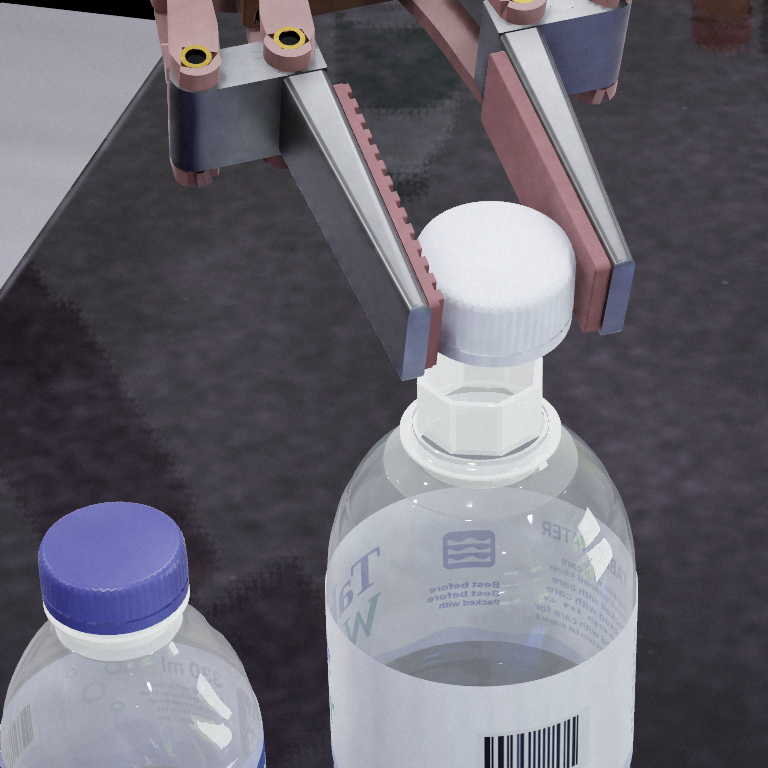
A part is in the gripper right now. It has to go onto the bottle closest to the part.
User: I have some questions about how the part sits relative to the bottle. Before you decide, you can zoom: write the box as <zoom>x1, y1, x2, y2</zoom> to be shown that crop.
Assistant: <zoom>320, 210, 620, 510</zoom>
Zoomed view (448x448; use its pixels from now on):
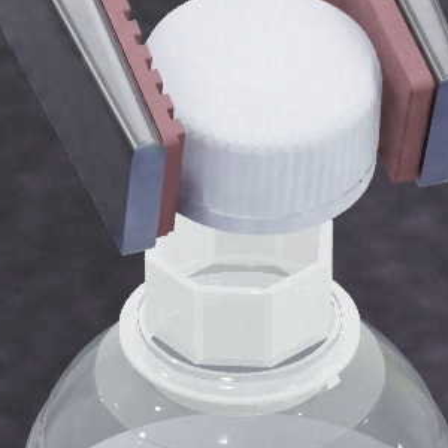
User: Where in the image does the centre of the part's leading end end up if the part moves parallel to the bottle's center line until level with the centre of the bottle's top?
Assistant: (255, 242)
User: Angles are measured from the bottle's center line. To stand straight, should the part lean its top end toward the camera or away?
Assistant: away
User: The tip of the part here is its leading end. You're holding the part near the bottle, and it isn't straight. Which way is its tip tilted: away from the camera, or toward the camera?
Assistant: away
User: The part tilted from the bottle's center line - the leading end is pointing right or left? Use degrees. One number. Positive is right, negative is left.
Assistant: -2.6
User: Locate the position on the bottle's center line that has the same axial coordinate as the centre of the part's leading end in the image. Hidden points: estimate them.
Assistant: (238, 146)
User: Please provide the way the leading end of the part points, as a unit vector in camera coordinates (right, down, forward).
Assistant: [-0.02, 0.71, 0.71]
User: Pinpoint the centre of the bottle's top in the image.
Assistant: (238, 239)
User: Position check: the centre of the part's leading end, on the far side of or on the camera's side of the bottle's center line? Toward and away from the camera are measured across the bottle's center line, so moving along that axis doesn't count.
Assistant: Camera's side
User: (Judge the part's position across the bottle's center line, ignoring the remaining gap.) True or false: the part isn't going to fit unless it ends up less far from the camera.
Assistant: False
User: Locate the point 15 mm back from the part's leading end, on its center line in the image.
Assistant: (260, 61)
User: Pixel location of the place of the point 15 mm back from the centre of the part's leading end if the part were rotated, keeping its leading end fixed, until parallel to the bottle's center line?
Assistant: (255, 49)
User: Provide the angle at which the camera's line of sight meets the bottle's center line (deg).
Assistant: 54.6°
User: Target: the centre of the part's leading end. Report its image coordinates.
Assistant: (255, 150)
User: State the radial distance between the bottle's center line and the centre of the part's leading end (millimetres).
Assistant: 2.3 mm
